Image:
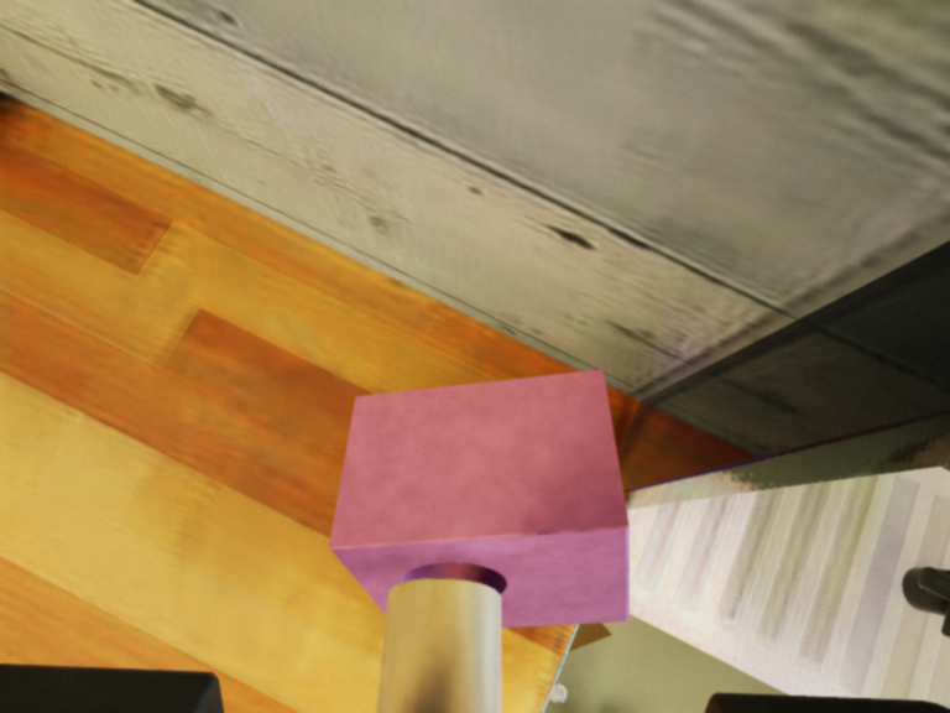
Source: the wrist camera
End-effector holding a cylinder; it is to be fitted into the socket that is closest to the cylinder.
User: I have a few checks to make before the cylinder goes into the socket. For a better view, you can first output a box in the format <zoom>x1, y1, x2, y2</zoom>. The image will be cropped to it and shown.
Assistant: <zoom>220, 343, 590, 713</zoom>
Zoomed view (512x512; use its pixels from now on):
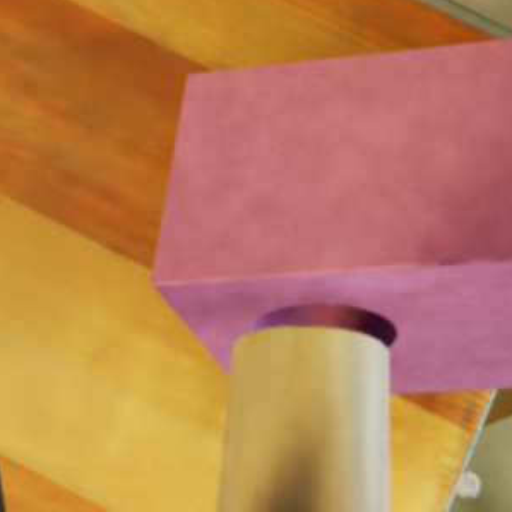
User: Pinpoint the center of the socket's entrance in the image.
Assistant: [324, 334]
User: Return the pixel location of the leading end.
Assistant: [311, 347]
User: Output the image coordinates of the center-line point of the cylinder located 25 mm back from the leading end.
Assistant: [303, 501]
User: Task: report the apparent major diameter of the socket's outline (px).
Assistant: 145 px
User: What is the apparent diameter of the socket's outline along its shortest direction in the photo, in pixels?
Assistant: 56 px
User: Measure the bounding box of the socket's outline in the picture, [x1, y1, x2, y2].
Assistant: [251, 304, 396, 360]
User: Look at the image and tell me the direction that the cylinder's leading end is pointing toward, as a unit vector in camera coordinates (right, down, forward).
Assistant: [0.02, -0.80, 0.59]
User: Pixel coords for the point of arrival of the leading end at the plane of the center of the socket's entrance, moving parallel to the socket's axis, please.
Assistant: [313, 297]
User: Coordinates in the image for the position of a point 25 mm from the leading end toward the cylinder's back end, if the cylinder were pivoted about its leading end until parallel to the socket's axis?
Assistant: [304, 499]
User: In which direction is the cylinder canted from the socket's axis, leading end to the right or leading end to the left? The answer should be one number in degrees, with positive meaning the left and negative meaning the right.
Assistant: 0
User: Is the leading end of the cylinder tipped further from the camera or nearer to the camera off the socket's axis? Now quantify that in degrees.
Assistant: Nearer, 5 deg
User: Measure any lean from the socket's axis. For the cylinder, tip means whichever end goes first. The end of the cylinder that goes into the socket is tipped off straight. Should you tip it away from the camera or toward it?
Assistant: away
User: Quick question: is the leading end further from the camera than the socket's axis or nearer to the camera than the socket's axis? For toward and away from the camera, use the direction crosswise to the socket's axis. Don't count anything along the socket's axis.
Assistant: Nearer
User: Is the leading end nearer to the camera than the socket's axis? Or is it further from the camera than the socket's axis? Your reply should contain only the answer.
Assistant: Nearer
